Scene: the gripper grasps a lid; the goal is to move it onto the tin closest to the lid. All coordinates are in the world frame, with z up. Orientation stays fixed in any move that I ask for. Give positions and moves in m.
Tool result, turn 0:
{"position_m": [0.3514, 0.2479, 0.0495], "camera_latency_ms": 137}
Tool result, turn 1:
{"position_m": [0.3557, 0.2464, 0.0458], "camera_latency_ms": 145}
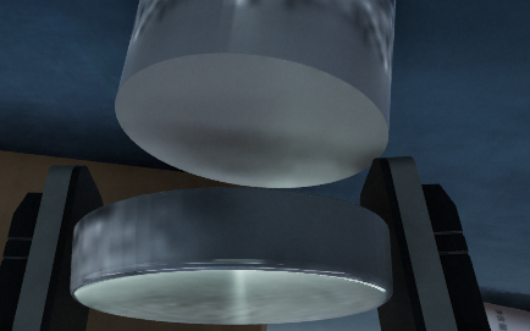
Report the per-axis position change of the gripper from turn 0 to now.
[0.0043, -0.0015, -0.0037]
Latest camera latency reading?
145 ms
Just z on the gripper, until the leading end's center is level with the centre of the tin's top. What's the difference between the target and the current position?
[0.0000, 0.0000, -0.0247]
